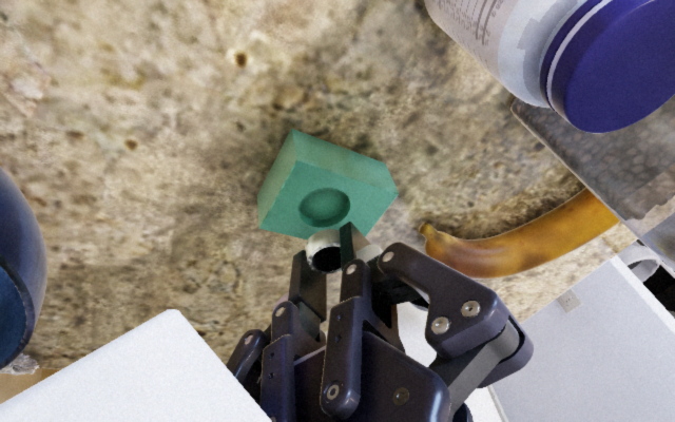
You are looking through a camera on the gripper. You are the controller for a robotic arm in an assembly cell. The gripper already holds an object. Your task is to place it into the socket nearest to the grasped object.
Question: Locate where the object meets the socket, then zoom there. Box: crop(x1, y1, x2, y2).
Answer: crop(260, 170, 370, 280)
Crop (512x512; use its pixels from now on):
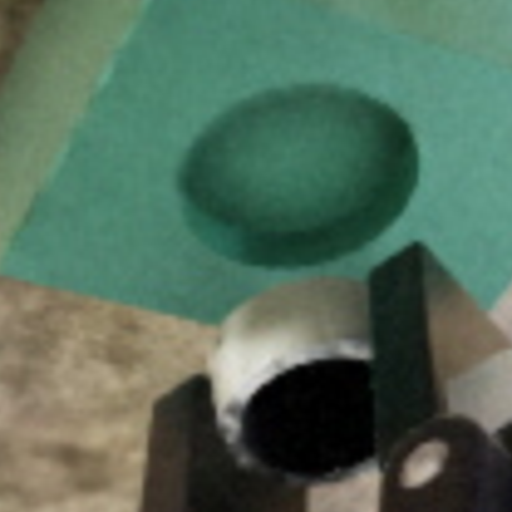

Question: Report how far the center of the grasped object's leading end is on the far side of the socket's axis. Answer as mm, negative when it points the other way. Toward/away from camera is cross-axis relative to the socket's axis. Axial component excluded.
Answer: 8

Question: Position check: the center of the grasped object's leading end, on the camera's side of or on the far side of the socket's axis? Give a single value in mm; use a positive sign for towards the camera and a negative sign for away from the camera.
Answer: -8

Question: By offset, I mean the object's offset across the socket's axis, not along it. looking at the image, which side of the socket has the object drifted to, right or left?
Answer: left
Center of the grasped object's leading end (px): (311, 348)
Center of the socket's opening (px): (298, 180)
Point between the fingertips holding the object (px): (332, 373)
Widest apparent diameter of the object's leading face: 206 px
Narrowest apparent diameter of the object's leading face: 140 px
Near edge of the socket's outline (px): (278, 87)
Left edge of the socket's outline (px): (177, 207)
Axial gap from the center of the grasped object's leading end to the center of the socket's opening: 20 mm
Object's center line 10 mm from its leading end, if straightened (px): (325, 413)
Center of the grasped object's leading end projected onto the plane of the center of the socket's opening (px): (285, 230)
